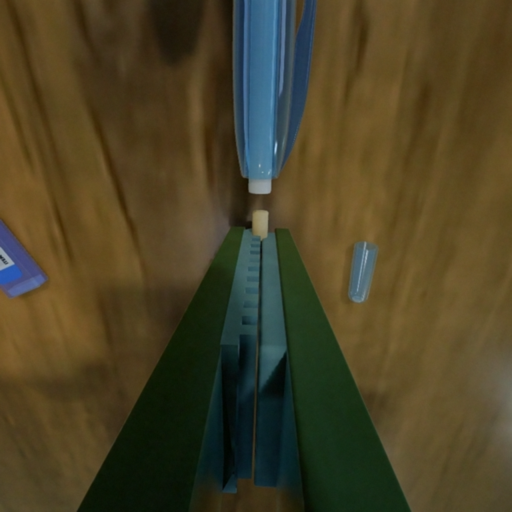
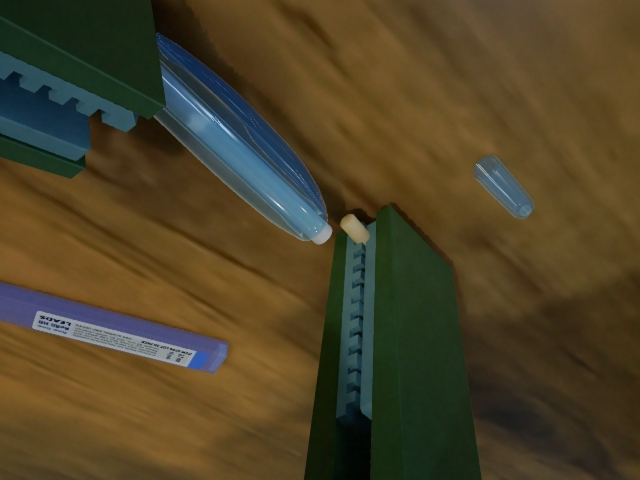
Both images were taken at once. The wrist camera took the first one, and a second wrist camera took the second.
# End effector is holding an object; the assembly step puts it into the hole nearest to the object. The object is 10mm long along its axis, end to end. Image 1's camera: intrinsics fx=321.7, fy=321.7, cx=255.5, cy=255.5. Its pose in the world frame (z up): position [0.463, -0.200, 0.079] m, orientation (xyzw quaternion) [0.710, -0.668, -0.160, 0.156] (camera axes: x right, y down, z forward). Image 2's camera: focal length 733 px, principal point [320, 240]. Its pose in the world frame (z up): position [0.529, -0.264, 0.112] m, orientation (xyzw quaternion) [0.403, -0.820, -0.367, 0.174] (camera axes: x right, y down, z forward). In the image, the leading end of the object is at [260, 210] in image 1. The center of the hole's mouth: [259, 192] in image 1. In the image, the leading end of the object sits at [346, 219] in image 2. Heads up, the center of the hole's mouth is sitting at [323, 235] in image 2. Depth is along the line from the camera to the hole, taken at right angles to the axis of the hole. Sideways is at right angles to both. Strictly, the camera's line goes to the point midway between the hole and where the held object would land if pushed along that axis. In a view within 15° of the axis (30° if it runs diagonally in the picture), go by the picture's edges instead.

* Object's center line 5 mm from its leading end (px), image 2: [360, 235]
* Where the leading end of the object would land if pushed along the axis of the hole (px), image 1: [261, 185]
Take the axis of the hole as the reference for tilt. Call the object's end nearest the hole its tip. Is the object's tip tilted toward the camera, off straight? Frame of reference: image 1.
No.
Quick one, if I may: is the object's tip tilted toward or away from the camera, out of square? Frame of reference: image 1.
Away
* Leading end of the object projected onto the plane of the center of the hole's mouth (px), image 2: [328, 202]
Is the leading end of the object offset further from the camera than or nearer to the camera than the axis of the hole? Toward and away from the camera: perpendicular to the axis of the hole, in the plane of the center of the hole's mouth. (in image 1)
Further
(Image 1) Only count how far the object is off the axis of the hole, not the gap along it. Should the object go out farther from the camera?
No
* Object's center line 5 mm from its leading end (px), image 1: [259, 232]
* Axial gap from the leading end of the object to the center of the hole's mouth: 5.7 mm
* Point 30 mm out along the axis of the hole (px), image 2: [415, 319]
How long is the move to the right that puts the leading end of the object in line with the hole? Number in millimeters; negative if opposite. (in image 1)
-0.3
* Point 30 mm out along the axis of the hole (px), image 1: [256, 327]
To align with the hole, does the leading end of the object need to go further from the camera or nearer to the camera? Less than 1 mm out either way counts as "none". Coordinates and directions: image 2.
Nearer
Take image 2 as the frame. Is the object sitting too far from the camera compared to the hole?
Yes
